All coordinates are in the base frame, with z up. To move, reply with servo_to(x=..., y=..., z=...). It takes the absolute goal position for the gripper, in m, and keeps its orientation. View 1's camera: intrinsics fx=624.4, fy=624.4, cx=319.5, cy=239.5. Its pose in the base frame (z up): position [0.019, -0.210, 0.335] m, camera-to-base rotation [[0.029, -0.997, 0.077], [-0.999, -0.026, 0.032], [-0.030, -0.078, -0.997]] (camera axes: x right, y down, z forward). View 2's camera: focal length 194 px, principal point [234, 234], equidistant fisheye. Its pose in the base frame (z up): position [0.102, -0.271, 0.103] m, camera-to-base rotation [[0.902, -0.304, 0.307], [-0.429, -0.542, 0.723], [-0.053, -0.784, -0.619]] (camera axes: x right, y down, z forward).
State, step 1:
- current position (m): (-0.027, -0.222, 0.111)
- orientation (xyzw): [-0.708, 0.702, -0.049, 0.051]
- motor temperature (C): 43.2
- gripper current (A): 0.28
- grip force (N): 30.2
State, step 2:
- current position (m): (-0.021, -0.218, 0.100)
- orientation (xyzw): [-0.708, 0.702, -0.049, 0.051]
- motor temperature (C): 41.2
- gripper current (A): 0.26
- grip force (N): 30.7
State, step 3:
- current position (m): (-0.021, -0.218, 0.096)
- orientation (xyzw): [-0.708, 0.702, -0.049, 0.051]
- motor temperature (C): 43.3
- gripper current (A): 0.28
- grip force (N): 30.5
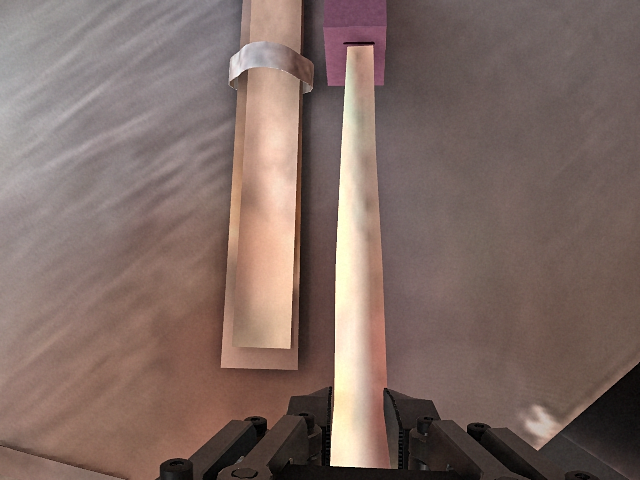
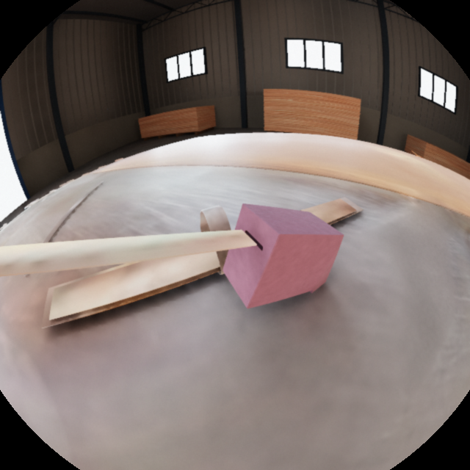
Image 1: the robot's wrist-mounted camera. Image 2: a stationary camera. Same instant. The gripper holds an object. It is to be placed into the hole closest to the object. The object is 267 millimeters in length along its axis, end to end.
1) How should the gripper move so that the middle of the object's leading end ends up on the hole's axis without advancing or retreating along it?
servo_to(x=-0.022, y=-0.217, z=0.095)
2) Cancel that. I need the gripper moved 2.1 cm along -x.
servo_to(x=-0.042, y=-0.218, z=0.096)
